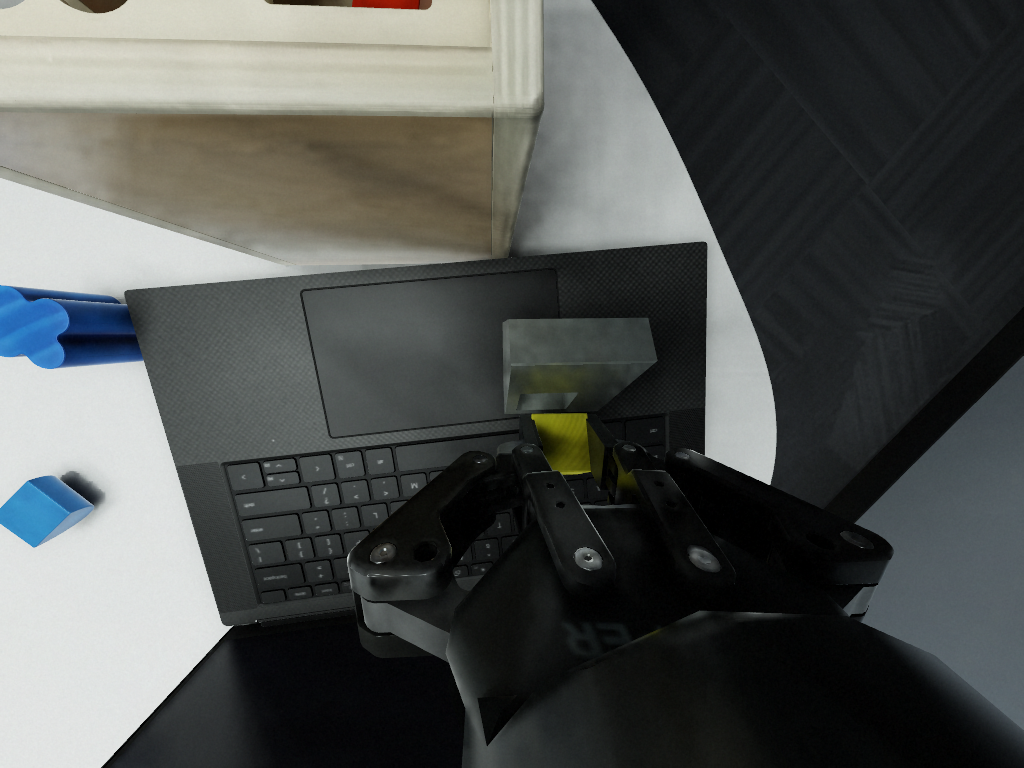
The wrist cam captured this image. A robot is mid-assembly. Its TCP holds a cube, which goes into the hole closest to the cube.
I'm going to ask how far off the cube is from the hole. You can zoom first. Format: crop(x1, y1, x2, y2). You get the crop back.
crop(480, 360, 640, 520)
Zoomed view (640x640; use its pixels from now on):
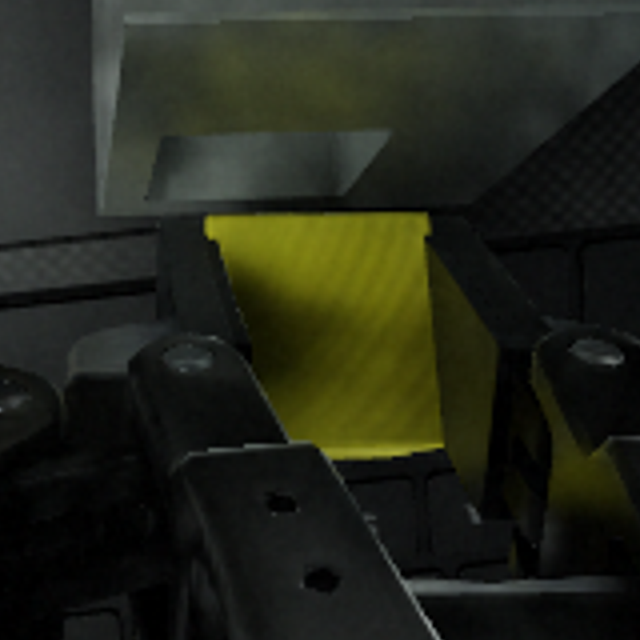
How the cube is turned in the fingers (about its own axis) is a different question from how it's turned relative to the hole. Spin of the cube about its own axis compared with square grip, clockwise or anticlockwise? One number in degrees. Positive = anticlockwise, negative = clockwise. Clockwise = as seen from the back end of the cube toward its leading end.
0
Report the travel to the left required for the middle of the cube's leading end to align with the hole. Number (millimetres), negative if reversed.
+4.3
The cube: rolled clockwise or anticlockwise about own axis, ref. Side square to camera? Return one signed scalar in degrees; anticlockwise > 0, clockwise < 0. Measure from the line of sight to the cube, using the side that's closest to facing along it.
-11
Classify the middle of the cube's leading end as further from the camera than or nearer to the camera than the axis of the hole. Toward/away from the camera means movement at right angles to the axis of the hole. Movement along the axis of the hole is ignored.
further
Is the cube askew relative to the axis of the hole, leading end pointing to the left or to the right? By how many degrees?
2 degrees right
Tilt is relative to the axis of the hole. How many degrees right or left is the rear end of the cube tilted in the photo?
2° left.
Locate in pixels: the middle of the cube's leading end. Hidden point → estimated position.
[298, 237]
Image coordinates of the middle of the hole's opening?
[260, 168]
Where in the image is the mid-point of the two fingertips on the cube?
[304, 285]
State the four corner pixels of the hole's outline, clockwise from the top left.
[161, 135], [396, 129], [342, 195], [144, 201]
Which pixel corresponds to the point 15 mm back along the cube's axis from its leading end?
[304, 345]
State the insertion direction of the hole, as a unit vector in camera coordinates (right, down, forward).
[-0.05, -0.94, 0.34]
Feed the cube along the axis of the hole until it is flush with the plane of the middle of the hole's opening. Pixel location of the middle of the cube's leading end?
[292, 176]
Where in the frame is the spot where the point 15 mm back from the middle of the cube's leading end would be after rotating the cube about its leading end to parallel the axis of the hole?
[308, 345]
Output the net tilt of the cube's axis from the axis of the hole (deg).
2
